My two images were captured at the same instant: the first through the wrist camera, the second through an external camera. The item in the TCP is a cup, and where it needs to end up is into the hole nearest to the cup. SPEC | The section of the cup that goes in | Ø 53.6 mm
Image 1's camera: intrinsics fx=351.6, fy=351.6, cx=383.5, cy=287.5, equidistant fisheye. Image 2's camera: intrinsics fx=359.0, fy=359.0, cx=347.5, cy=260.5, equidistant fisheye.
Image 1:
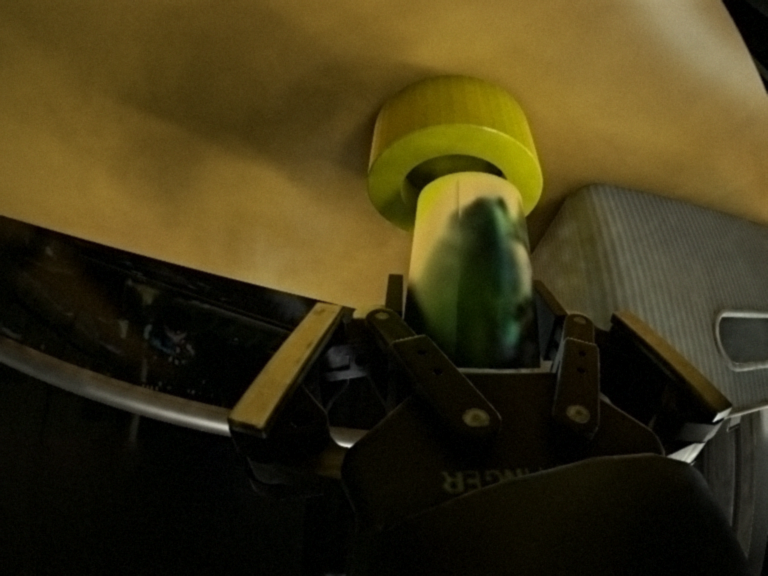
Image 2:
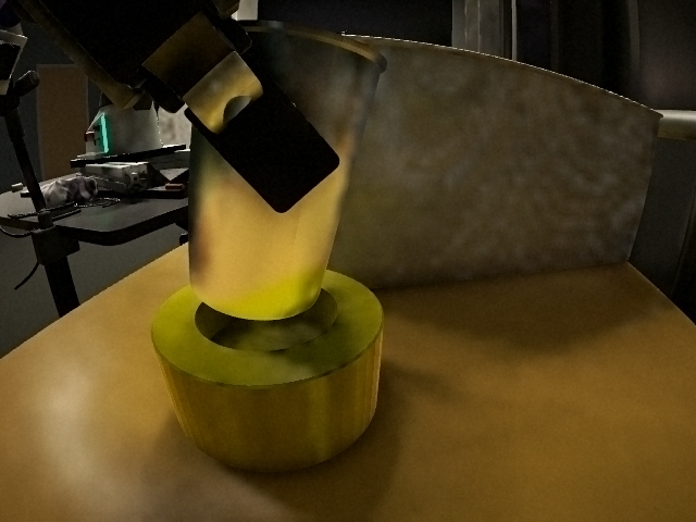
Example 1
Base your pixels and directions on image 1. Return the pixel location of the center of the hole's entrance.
(455, 193)
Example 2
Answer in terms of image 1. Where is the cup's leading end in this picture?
(469, 196)
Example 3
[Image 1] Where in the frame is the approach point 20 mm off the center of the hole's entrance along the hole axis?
(456, 225)
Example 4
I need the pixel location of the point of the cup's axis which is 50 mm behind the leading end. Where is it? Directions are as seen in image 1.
(470, 294)
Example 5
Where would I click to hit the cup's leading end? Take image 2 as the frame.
(254, 290)
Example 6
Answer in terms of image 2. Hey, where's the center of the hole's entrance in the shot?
(265, 308)
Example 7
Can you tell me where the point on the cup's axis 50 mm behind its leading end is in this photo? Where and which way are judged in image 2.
(270, 163)
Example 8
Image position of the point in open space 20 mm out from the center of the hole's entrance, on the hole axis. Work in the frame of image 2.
(261, 260)
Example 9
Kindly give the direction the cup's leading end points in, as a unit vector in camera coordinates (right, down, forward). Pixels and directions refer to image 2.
[-0.19, 0.92, 0.33]
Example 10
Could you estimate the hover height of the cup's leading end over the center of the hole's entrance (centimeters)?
0.47 cm
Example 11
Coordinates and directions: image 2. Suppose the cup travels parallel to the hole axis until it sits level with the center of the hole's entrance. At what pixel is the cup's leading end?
(255, 301)
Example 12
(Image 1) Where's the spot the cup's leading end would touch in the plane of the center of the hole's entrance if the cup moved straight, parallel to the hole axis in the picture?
(469, 189)
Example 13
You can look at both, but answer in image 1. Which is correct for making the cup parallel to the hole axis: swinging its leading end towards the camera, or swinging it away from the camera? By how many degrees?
Away, 10 degrees
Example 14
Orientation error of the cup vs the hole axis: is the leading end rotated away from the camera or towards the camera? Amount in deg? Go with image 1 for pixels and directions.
Towards, 10 degrees
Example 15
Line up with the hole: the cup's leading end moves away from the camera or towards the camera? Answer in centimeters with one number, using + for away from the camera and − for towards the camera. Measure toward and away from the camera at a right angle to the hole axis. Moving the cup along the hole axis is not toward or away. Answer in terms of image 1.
0.28
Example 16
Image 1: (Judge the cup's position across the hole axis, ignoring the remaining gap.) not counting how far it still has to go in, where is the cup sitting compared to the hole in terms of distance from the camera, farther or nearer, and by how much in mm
nearer, 2.8 mm
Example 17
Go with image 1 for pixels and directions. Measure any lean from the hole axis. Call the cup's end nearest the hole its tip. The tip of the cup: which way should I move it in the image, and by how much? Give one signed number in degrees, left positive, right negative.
2°
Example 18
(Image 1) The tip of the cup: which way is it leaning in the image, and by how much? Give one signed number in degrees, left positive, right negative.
-2°
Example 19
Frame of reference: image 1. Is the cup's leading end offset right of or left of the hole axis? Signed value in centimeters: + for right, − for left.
0.73
